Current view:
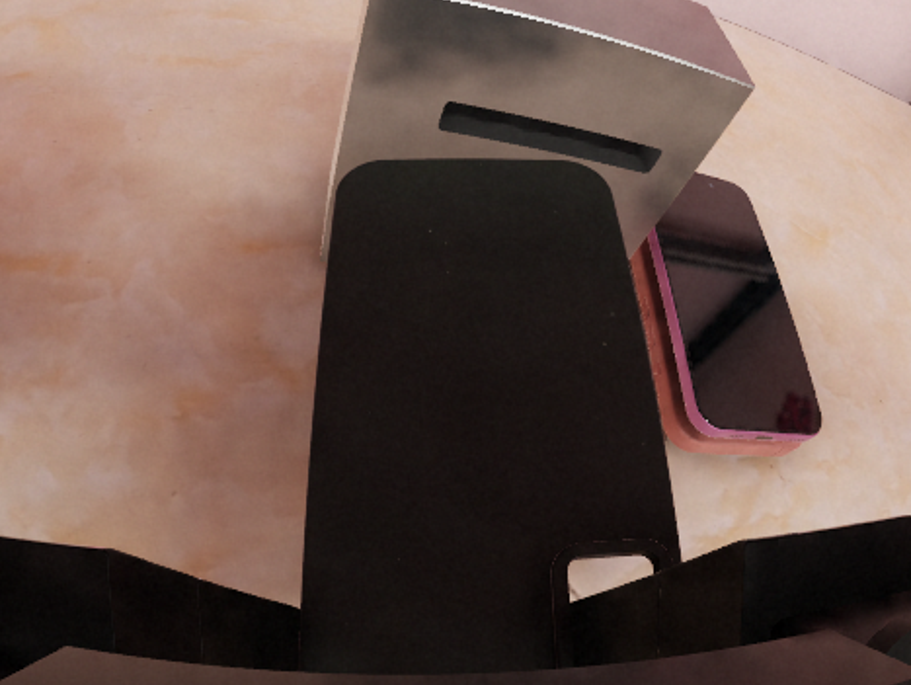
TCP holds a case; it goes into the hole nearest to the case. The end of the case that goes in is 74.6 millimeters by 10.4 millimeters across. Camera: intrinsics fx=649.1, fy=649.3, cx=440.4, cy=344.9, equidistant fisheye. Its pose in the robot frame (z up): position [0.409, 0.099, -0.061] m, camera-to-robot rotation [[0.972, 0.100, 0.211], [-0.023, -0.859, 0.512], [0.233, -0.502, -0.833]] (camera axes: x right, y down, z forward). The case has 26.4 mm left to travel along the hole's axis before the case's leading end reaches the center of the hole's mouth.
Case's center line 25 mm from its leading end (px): [477, 236]
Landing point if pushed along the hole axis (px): [468, 111]
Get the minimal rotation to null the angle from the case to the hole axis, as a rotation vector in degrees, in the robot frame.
[0, 0, 1]
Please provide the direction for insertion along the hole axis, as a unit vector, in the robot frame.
[0.00, 1.00, 0.00]
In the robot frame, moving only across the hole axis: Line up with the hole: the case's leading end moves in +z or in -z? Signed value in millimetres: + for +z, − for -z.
-4.0
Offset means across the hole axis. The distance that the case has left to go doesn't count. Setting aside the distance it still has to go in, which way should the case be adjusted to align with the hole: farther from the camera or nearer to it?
Farther
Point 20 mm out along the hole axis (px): [564, 181]
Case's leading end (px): [472, 169]
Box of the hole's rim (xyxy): [436, 100, 664, 174]
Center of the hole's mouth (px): [555, 138]
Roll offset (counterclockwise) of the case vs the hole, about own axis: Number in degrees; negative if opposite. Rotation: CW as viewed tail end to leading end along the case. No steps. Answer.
14
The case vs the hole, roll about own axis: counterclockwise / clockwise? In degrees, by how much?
14° counterclockwise
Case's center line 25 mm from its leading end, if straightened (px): [478, 236]
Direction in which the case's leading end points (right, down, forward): [-0.01, -0.86, 0.51]
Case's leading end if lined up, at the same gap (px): [567, 196]
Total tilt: 1°
